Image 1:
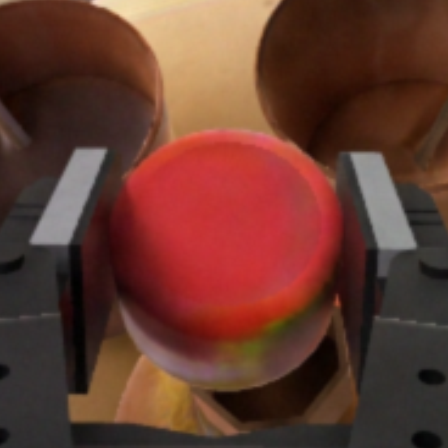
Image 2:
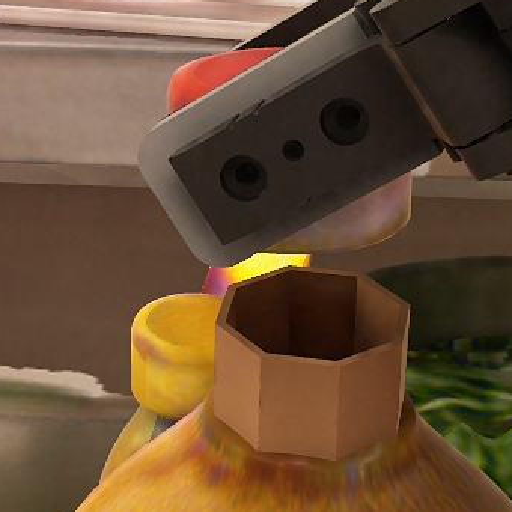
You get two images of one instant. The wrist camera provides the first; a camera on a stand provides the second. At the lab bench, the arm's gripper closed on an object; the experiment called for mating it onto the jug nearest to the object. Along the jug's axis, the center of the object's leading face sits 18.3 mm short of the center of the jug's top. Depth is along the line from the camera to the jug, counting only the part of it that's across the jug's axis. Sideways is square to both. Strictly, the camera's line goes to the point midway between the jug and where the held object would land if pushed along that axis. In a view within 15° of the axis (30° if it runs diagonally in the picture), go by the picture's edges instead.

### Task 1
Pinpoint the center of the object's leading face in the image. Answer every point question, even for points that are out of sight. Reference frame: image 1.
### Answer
[227, 287]
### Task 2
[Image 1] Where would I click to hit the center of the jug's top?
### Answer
[266, 348]
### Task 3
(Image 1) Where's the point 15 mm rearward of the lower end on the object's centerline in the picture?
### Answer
[227, 242]
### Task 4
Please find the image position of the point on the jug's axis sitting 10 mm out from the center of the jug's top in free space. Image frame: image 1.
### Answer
[257, 327]
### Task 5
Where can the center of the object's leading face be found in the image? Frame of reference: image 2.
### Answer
[287, 216]
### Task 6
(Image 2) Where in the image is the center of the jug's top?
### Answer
[313, 313]
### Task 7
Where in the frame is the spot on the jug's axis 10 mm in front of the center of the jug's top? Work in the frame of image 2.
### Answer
[315, 256]
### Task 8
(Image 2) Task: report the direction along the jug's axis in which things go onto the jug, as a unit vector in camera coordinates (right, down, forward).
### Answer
[0.03, 0.89, 0.46]
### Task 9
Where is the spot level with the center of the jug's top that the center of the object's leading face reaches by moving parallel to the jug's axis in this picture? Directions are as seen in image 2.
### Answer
[284, 322]
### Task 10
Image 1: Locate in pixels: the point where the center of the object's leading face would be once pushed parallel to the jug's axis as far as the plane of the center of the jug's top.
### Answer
[245, 329]
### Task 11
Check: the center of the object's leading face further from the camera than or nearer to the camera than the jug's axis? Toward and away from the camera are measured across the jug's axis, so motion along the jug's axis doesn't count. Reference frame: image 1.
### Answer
further
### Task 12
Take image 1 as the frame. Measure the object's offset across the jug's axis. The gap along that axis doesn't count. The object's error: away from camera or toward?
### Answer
Away from the camera.
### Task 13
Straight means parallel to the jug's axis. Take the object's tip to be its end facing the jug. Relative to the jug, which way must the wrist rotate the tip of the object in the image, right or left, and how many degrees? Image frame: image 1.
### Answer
Right, 10 degrees
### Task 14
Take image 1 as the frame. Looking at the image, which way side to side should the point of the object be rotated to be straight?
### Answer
Right
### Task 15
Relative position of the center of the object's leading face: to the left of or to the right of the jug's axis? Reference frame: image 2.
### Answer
left
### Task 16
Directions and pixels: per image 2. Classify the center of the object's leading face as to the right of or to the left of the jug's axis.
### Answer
left
